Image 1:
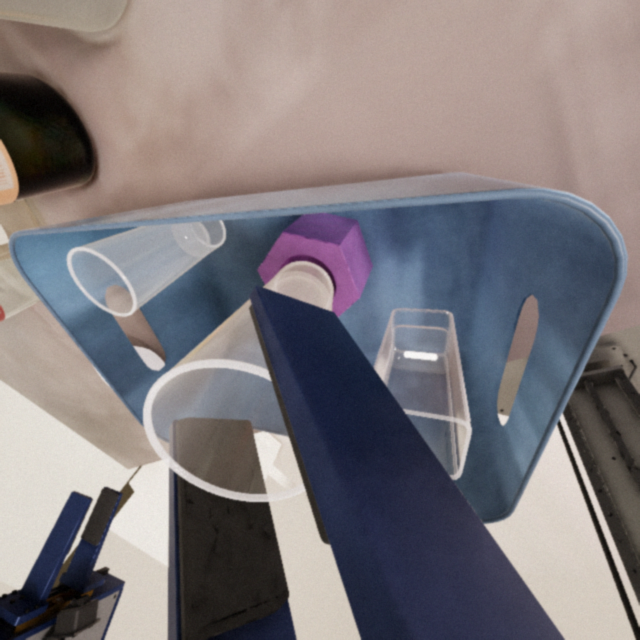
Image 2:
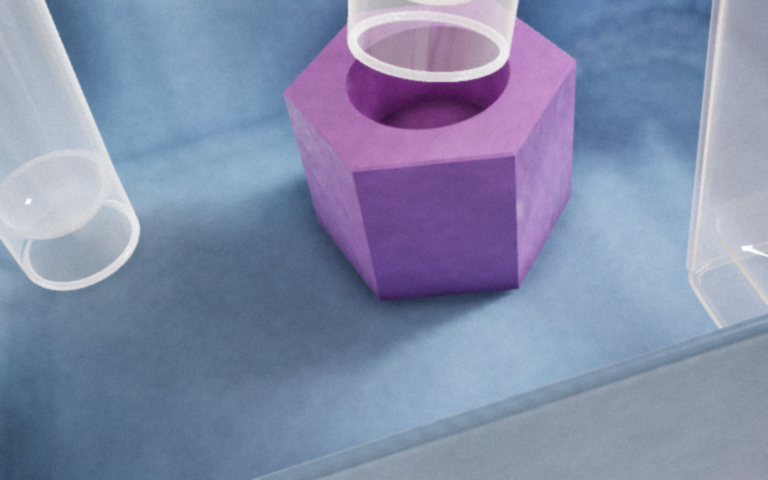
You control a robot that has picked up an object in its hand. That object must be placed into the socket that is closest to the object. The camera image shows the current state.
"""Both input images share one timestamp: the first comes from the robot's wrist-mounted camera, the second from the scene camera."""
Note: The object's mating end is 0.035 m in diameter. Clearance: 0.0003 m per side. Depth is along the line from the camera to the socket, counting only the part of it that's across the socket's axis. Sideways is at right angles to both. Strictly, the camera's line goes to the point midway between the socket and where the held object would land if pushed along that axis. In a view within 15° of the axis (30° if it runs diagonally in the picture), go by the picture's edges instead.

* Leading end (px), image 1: (303, 290)
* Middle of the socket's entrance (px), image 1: (306, 283)
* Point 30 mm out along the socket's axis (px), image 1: (285, 312)
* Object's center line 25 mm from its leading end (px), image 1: (295, 308)
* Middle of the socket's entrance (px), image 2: (427, 74)
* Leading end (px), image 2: (428, 49)
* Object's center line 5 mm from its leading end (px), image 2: (430, 26)
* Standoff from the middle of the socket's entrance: 6.8 mm
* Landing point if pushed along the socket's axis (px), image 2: (430, 75)
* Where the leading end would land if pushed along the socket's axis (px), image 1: (307, 284)
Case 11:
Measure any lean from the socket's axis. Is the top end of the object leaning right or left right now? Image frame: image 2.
Right
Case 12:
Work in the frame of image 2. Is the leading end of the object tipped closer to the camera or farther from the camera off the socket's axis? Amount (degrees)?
12.2° closer
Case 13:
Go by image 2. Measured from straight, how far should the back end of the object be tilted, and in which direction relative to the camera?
12.2°, toward the camera
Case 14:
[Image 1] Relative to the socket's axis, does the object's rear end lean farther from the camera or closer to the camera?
Closer
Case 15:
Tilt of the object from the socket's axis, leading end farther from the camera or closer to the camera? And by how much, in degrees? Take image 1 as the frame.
15.8° farther
